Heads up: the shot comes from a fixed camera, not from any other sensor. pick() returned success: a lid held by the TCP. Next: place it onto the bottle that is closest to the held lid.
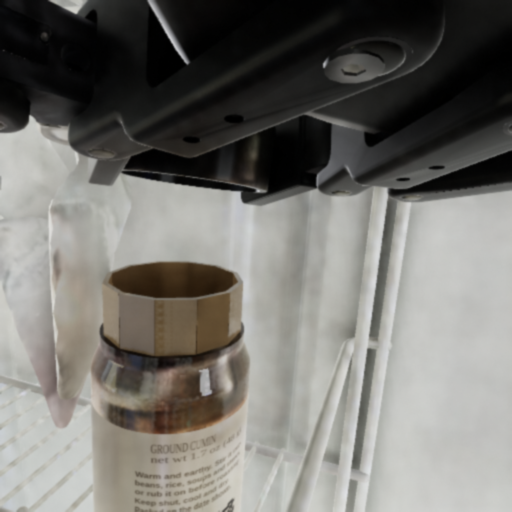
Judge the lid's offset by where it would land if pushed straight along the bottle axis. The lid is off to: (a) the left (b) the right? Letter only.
b
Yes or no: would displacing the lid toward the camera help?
Yes
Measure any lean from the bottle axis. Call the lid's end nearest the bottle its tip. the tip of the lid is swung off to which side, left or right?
left
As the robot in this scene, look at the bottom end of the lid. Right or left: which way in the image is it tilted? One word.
left
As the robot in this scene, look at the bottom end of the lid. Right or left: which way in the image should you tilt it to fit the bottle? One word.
right
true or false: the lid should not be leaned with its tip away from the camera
false
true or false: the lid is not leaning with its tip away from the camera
true
